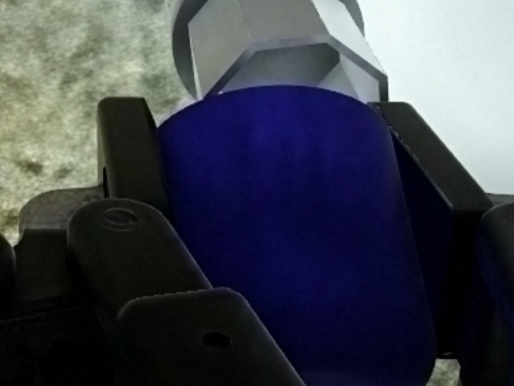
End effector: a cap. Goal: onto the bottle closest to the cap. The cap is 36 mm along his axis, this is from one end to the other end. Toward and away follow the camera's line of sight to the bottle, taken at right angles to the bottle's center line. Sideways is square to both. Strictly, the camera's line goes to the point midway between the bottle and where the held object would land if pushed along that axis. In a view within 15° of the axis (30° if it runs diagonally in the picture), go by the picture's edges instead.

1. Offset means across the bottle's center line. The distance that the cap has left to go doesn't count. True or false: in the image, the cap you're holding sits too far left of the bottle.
True

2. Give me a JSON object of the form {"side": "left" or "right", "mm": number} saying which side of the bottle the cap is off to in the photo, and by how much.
{"side": "left", "mm": 6.3}

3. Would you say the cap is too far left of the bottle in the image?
Yes

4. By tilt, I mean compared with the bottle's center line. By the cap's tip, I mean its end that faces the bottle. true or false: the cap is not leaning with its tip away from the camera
true

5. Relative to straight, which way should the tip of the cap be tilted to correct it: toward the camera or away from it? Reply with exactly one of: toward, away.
away

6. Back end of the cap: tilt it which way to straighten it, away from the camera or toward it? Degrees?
Toward the camera, 28°

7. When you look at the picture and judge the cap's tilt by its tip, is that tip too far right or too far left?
The tip is too far right.
